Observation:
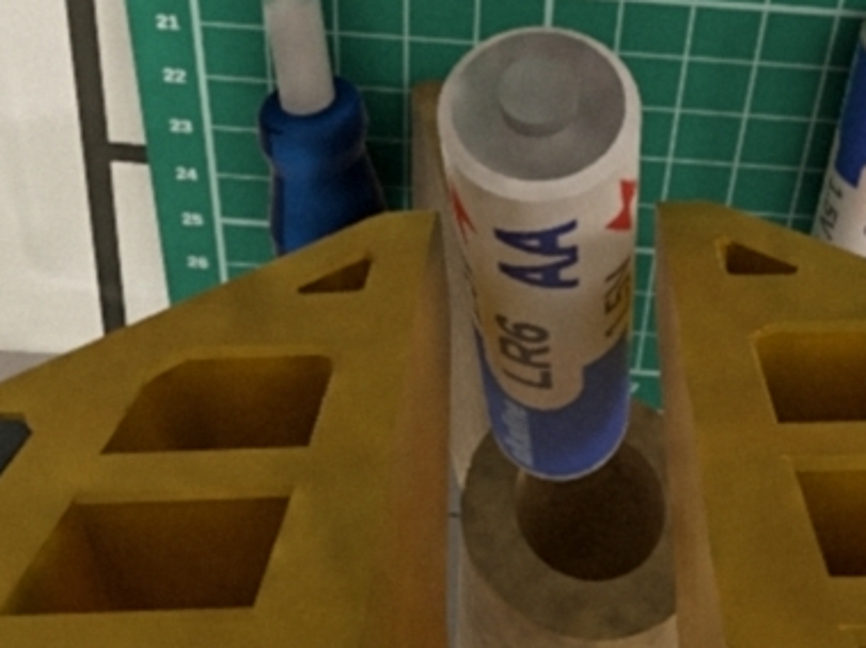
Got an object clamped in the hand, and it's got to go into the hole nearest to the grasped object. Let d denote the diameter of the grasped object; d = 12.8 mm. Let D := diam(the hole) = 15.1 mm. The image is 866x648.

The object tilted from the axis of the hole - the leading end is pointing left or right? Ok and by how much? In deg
3 degrees right
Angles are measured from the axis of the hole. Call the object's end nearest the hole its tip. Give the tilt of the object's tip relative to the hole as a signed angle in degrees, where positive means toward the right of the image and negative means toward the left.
+3°
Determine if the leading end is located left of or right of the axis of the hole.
left
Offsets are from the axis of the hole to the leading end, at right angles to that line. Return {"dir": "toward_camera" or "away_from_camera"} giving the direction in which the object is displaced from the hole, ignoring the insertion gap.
{"dir": "toward_camera"}
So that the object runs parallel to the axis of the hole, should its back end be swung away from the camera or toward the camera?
away
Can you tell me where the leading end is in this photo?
[558, 407]
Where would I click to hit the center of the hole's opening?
[589, 501]
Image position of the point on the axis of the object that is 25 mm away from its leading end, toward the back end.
[550, 281]
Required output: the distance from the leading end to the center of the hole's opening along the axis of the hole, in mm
16
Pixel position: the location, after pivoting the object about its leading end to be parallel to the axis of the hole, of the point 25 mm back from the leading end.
[576, 214]
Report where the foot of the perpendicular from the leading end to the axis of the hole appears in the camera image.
[601, 398]
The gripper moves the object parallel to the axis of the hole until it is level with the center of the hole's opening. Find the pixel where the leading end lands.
[549, 510]
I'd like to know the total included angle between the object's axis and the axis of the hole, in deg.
15
